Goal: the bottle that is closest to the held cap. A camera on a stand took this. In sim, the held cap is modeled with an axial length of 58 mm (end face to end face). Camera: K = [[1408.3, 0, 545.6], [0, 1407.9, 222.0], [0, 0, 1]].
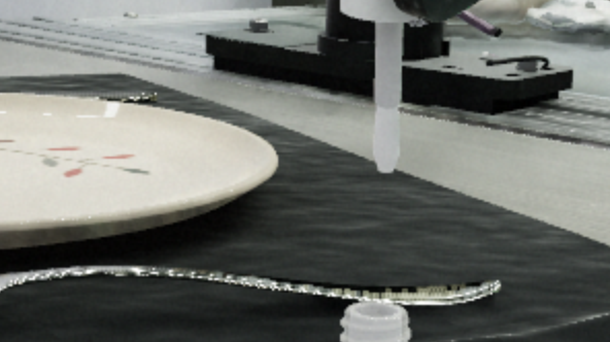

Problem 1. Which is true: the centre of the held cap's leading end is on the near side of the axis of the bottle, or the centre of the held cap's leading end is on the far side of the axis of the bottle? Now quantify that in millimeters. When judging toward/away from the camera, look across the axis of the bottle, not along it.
far side, 2 mm

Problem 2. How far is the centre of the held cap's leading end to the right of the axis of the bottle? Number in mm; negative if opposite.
0

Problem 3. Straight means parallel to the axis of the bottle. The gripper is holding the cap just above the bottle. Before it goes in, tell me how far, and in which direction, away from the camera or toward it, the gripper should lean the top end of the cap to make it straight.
8 degrees, away from the camera

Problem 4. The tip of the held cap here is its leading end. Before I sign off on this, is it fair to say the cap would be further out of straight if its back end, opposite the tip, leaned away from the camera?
No

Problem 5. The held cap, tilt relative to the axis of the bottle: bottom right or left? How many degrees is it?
right, 1°
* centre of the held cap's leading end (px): [385, 170]
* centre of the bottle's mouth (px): [376, 309]
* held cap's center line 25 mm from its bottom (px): [389, 23]
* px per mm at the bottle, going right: 5.9
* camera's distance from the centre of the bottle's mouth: 24.1 cm
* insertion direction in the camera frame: [-0.08, 0.97, 0.24]
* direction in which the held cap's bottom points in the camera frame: [-0.06, 0.93, 0.36]
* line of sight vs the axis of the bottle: 72°
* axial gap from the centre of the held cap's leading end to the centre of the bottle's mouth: 24 mm
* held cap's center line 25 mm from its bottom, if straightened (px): [393, 20]
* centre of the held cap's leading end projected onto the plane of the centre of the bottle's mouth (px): [379, 305]
